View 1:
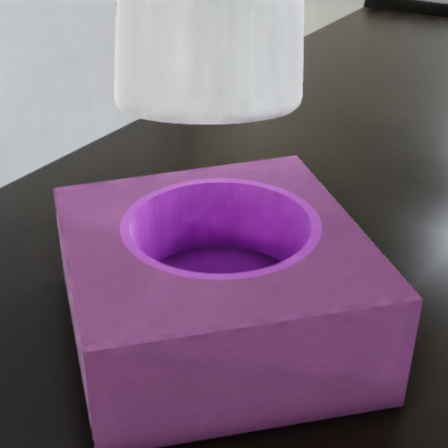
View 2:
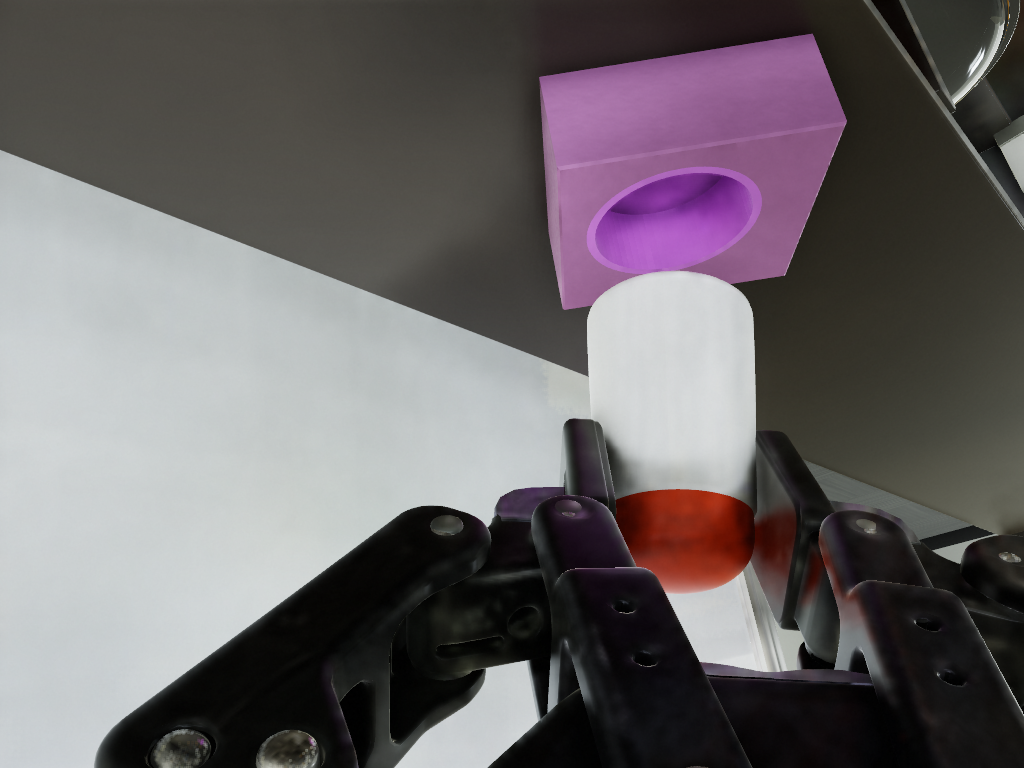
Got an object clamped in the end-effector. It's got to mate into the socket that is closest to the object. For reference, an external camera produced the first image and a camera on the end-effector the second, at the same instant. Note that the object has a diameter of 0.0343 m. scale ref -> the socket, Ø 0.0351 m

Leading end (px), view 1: (206, 108)
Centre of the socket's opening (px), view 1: (219, 223)
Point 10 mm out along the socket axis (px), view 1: (219, 177)
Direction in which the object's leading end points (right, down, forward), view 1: [0.02, 0.93, 0.36]
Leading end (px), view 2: (668, 314)
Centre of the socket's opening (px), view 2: (673, 225)
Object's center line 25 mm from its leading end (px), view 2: (672, 419)
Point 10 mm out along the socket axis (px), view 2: (683, 262)
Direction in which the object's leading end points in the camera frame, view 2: [0.06, -0.87, 0.48]
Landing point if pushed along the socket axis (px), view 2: (647, 231)
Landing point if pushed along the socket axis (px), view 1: (207, 210)
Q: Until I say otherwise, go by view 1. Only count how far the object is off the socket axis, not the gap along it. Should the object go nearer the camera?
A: Yes
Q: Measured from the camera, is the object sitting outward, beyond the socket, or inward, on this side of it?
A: Outward
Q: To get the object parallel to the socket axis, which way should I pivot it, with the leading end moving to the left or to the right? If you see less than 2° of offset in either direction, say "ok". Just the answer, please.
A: ok
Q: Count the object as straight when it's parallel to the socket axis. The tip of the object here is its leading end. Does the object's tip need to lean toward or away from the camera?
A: It needs to lean away from the camera.
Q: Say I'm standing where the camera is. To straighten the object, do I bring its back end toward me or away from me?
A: Toward
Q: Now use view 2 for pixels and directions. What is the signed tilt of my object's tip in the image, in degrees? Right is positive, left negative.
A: 9°
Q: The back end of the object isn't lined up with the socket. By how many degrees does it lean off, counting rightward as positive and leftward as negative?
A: -9°
